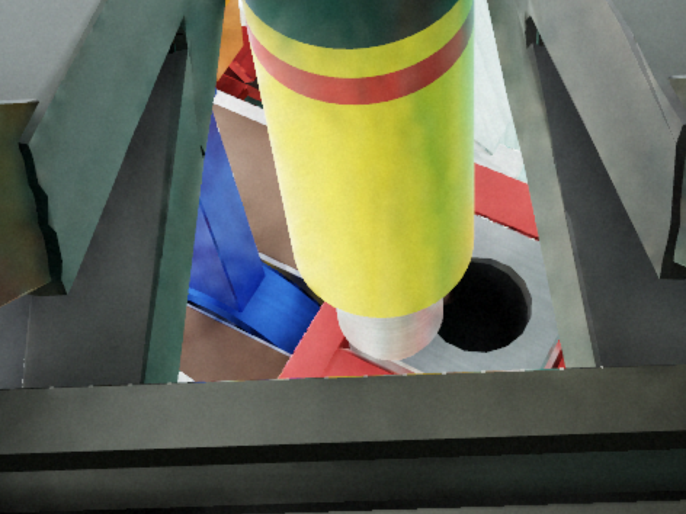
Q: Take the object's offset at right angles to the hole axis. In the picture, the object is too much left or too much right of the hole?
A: Too much left
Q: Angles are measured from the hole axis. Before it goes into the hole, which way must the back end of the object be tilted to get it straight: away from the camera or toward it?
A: The back end must be tilted 2.7° toward the camera.
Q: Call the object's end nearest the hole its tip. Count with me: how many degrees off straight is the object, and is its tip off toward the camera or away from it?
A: 2.7 degrees, toward the camera.
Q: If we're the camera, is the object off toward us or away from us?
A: toward us
